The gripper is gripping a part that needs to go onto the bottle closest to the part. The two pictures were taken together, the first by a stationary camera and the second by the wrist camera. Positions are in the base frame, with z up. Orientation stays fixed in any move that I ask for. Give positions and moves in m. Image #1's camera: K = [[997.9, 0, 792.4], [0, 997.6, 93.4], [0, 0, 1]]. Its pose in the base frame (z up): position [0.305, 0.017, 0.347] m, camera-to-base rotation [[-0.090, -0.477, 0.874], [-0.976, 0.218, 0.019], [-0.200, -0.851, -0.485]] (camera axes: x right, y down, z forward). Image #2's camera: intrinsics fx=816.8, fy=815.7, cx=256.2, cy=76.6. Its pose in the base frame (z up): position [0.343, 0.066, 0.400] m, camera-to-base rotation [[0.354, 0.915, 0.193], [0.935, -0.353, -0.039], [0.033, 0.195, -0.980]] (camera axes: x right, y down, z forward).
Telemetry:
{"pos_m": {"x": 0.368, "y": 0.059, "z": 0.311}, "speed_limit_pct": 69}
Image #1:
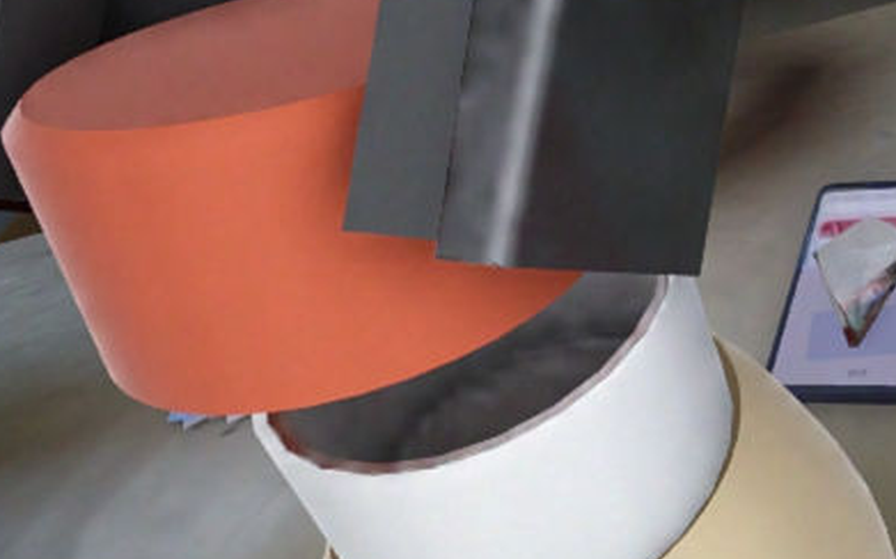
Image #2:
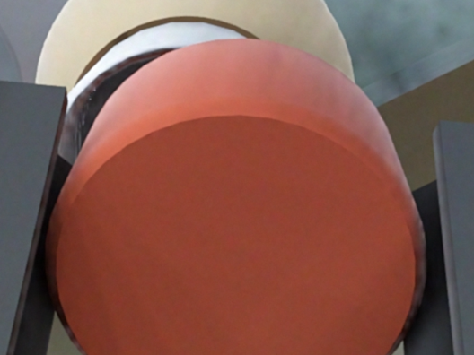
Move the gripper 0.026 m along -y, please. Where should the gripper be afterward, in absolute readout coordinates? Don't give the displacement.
{"x": 0.368, "y": 0.033, "z": 0.311}

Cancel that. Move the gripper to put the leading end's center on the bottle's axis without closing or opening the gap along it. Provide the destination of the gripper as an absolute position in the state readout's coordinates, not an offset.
{"x": 0.365, "y": 0.052, "z": 0.311}
